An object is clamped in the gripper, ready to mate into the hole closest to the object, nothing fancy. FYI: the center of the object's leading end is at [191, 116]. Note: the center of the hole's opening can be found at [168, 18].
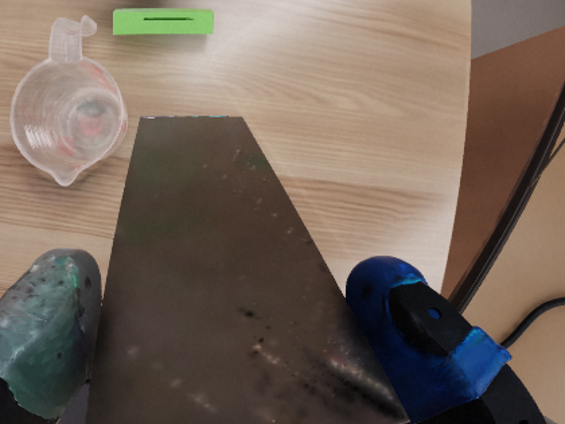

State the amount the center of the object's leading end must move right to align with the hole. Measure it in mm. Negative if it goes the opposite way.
-4.1

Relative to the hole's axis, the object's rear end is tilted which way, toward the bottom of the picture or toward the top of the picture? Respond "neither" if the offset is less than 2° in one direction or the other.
Up

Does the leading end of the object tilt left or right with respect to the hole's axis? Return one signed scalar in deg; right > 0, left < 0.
0

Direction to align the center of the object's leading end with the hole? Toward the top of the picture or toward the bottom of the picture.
Up

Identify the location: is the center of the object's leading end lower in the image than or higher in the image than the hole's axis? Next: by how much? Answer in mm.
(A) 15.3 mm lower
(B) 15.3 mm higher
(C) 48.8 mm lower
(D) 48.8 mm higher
A
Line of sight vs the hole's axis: 7°
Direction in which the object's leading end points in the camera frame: [-0.16, -0.38, 0.91]

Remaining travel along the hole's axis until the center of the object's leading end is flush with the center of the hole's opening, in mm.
Unclear when looking along the axis: about 186 to 227 mm. A look from the side would settle it.
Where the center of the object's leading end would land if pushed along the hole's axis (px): [173, 35]
